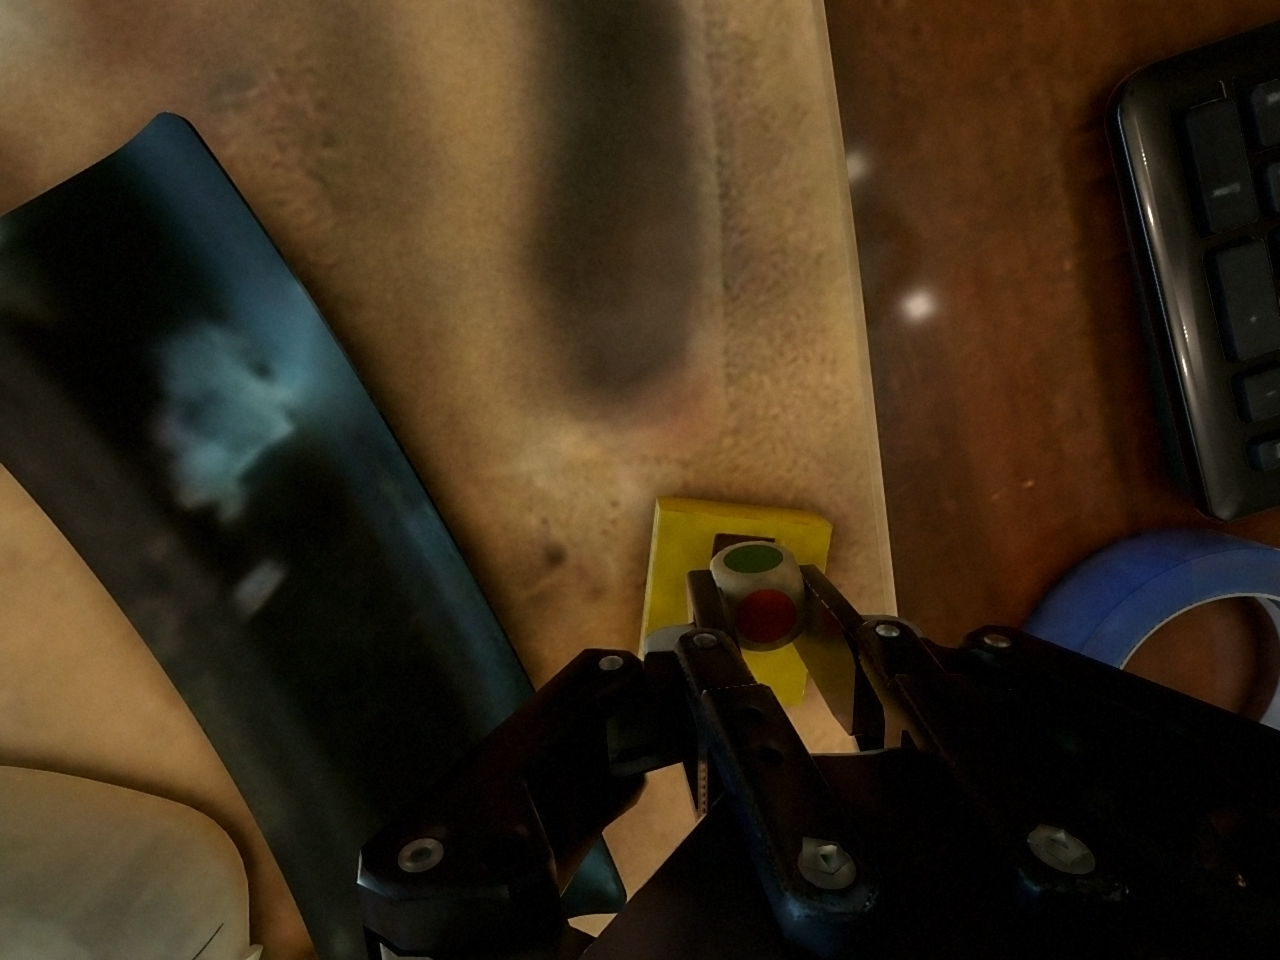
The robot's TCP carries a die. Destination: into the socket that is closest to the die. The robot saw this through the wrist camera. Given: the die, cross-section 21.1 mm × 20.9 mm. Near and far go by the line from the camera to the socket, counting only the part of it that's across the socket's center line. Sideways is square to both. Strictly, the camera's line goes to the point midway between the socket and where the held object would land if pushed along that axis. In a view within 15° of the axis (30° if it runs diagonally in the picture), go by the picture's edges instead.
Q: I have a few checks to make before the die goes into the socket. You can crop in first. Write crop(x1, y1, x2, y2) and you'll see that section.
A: crop(640, 420, 830, 610)
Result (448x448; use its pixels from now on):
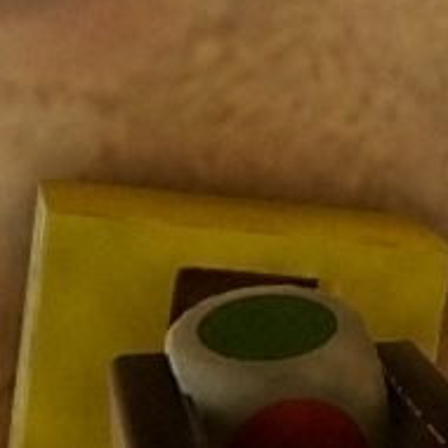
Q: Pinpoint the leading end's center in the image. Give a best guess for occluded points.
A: [255, 365]
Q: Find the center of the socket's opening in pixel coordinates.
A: [248, 354]
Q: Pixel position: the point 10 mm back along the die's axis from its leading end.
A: [272, 408]
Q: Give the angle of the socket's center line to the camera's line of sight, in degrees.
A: 21.9
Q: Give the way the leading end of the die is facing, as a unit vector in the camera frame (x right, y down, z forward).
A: [-0.03, -0.33, 0.94]
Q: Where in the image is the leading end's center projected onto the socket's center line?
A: [284, 418]
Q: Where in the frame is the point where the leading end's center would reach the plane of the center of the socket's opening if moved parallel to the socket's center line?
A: [222, 306]
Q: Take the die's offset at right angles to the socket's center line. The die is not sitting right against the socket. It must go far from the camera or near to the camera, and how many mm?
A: Far from the camera, by 7.5 mm.
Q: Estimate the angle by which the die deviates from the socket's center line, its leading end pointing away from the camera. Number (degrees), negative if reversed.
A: -7.2
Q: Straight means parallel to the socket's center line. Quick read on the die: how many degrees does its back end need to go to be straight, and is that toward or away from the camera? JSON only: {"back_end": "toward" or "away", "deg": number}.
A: {"back_end": "toward", "deg": 7.2}
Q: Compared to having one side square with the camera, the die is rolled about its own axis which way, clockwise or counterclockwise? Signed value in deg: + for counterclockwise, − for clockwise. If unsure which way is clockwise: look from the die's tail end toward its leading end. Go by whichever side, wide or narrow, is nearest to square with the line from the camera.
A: -14.6
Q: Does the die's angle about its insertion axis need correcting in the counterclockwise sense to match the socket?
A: No.
